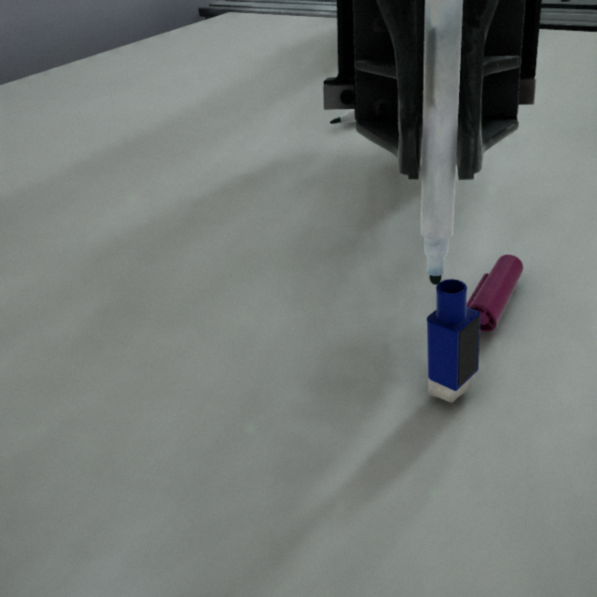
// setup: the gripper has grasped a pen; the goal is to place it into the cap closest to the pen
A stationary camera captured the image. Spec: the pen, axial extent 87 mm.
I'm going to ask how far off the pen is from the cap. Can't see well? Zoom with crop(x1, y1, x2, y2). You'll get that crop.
crop(360, 190, 490, 320)
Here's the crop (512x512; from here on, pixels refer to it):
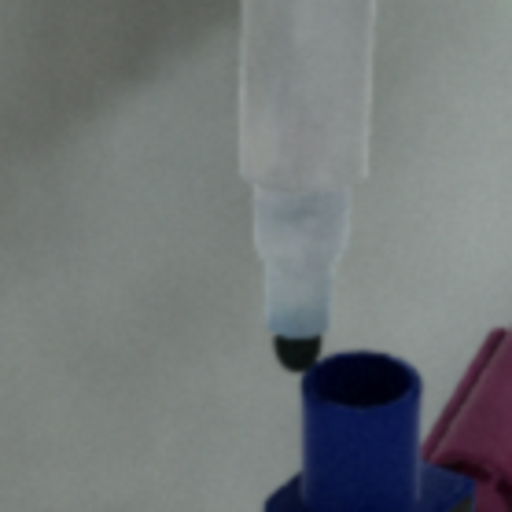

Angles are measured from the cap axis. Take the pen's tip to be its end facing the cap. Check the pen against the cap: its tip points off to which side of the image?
Left

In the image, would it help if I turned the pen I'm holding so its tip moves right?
Yes

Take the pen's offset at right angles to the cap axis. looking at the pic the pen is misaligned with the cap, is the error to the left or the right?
to the left

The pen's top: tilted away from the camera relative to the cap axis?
yes

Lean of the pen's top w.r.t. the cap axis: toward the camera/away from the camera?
away
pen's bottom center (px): [296, 371]
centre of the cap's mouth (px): [361, 380]
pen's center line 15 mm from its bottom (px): [302, 182]
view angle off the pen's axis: 68°
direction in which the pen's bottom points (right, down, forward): [0.05, 0.92, 0.39]

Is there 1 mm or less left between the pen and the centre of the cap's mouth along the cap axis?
yes
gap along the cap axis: 0.7 mm
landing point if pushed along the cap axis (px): [297, 378]
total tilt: 10°
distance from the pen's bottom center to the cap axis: 4.8 mm
